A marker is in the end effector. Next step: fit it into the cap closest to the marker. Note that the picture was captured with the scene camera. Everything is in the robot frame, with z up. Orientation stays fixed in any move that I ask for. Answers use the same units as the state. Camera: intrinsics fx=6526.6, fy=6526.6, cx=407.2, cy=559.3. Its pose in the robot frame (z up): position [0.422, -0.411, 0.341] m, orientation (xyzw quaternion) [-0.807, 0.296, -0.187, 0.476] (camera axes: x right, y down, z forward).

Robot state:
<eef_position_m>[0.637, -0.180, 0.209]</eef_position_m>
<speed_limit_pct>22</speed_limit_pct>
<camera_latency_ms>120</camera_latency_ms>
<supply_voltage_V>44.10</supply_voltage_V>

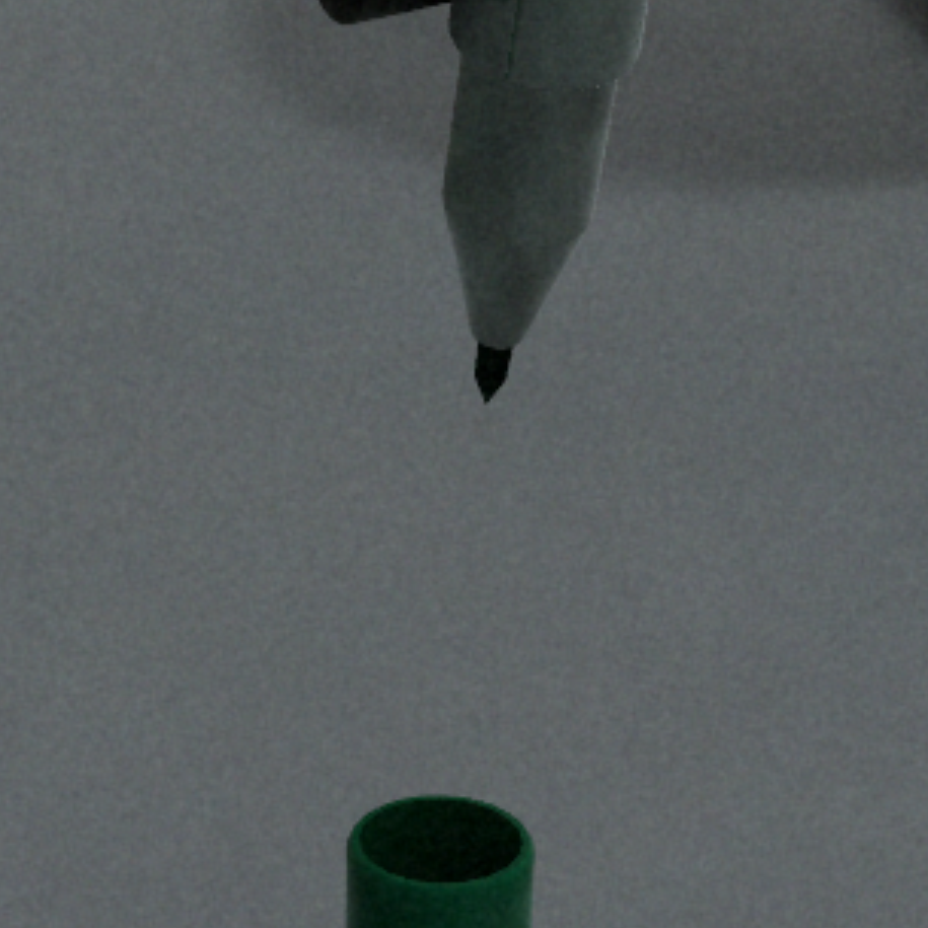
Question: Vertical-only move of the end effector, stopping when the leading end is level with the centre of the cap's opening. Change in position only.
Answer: [0.000, 0.000, -0.027]
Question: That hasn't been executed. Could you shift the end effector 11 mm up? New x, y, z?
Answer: [0.637, -0.180, 0.220]
